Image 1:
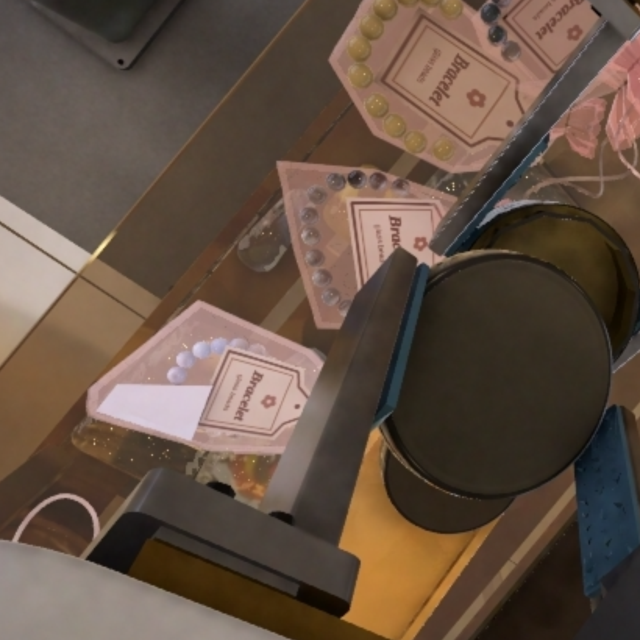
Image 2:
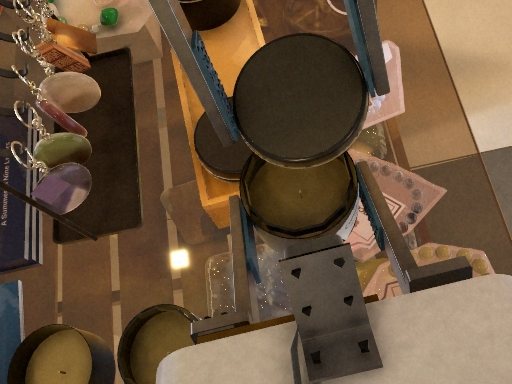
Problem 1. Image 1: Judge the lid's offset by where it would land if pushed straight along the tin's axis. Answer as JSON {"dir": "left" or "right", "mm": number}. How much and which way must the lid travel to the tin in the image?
{"dir": "right", "mm": 25.3}

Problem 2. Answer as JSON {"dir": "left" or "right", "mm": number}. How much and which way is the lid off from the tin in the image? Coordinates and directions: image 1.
{"dir": "left", "mm": 25.3}

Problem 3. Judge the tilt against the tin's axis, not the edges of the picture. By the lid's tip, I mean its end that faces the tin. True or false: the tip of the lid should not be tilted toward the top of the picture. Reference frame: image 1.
False

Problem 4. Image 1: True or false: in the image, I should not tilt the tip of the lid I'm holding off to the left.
True

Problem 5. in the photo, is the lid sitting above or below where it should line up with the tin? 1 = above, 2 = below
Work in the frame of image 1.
2
